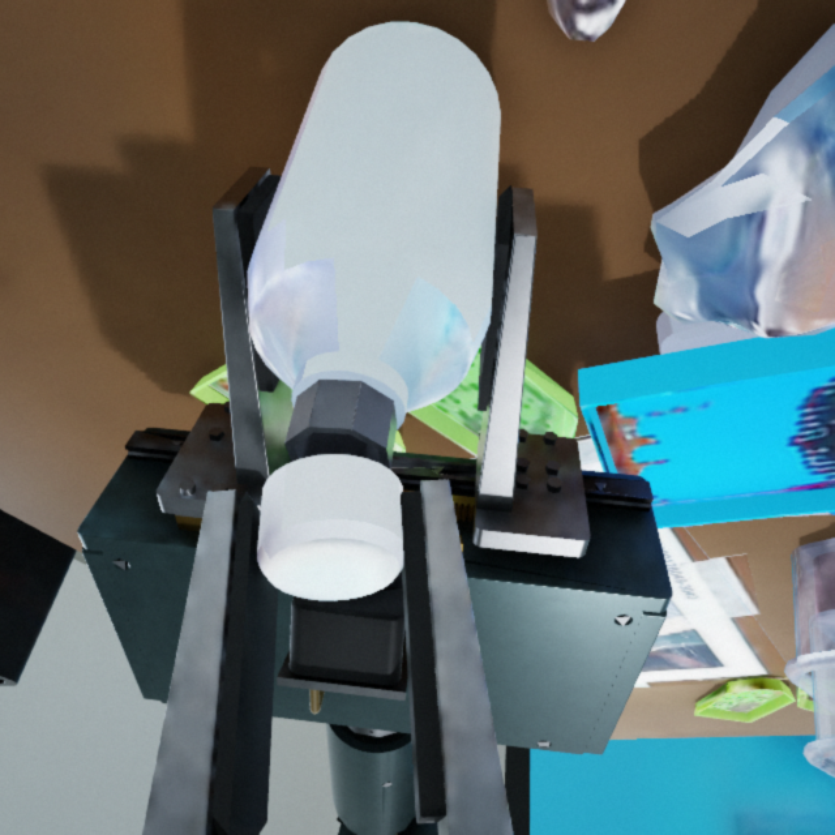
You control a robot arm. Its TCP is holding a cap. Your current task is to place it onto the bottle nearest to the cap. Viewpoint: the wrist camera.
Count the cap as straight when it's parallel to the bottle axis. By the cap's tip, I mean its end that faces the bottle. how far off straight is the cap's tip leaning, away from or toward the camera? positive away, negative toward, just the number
+5.6°
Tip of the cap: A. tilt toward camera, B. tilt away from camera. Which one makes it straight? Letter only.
A
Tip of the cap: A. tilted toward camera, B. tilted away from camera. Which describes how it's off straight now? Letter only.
B
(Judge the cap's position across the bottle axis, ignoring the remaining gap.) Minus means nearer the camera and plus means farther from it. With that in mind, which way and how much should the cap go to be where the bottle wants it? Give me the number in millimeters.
-3 mm
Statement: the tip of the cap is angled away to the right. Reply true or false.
false
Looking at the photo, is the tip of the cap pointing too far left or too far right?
It's pointing too far left.
